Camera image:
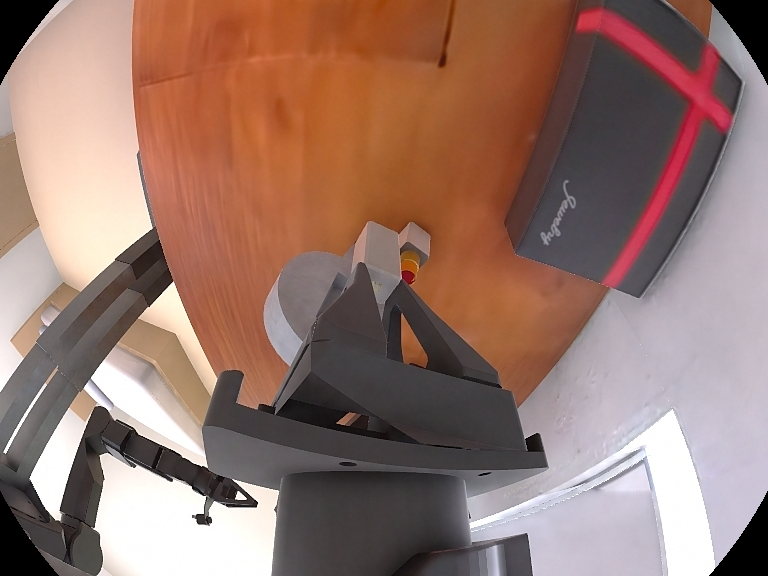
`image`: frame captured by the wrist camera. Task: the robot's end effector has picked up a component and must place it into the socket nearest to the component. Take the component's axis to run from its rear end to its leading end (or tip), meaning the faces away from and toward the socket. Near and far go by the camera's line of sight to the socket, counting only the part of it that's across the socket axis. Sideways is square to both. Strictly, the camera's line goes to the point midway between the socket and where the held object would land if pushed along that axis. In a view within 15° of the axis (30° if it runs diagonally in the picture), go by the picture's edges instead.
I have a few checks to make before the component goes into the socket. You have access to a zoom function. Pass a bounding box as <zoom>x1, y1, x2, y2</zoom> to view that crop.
<zoom>270, 210, 430, 370</zoom>
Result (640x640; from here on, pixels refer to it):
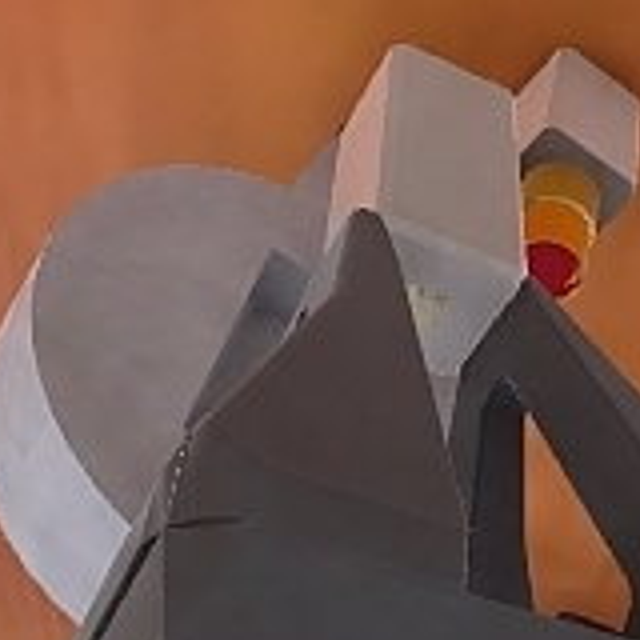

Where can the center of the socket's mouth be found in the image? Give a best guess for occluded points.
(292, 371)

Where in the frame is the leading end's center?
(390, 255)

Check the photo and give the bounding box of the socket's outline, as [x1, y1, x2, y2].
[179, 247, 384, 516]

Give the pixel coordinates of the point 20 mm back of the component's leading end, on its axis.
(454, 156)

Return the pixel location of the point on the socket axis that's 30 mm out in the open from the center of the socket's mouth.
(398, 254)

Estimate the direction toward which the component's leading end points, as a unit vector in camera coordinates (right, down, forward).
[-0.47, 0.66, 0.59]

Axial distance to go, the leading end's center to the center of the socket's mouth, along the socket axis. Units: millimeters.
25 mm

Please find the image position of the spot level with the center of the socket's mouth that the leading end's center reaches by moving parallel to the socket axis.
(305, 350)

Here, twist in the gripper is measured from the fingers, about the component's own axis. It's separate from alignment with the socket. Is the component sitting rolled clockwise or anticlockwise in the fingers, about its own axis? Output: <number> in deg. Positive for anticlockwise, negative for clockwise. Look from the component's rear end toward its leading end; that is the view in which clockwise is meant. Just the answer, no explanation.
0

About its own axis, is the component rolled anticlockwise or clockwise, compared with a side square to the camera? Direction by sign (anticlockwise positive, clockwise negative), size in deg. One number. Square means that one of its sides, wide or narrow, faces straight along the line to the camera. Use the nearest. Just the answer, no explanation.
18

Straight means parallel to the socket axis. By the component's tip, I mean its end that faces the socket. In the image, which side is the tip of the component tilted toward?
Right

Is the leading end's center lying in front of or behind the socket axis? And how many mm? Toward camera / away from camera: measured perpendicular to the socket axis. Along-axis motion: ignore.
behind, 6 mm

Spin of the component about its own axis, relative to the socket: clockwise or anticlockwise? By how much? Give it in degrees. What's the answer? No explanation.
anticlockwise, 10 degrees

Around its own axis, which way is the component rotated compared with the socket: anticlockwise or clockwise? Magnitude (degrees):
anticlockwise, 10 degrees
